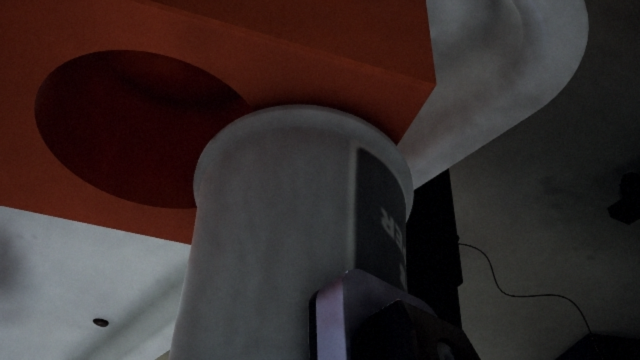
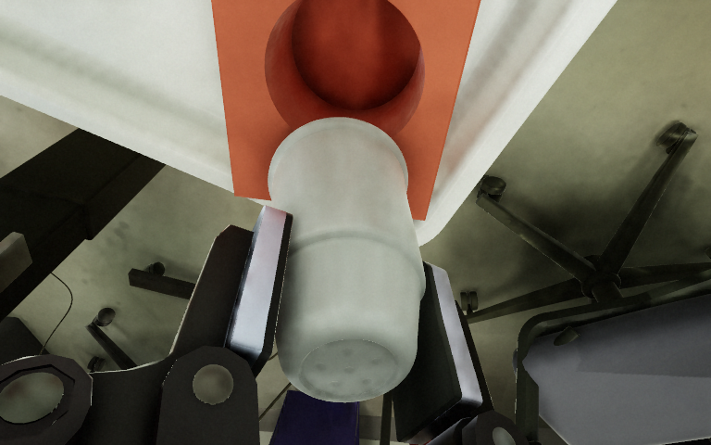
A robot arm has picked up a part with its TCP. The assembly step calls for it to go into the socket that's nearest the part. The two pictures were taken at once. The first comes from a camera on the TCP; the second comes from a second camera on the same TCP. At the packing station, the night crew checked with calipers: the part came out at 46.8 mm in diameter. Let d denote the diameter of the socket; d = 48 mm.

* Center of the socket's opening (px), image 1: (153, 141)

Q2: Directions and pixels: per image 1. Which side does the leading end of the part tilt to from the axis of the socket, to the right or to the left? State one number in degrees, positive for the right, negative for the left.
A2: 2

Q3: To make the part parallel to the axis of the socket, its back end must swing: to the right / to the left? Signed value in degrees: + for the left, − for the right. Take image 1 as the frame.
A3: -2
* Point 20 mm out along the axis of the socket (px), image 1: (131, 217)
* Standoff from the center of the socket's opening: 5.2 mm

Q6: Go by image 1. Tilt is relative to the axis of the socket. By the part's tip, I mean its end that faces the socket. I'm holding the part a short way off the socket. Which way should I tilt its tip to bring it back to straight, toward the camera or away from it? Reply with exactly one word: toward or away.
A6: toward
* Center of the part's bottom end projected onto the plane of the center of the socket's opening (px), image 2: (340, 174)
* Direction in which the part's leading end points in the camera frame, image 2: [-0.06, -0.58, 0.81]

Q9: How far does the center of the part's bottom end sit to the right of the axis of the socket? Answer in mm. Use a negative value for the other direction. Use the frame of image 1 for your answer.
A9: 33.1
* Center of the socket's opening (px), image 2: (343, 78)
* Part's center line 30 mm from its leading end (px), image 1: (294, 305)
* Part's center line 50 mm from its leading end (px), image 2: (344, 288)
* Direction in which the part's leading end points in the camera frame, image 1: [0.03, -0.66, 0.75]

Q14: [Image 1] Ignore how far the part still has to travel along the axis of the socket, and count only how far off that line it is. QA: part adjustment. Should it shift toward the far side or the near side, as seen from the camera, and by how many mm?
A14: Near side, 1.8 mm

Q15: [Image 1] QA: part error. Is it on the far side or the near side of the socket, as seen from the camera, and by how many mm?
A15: Far side, 1.8 mm
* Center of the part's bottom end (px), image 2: (338, 182)
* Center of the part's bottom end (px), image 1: (303, 192)
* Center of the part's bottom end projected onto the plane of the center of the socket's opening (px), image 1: (305, 173)

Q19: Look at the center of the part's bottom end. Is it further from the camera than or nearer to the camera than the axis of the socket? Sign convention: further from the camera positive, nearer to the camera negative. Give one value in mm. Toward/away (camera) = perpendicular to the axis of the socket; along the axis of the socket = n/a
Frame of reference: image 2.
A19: 32.2
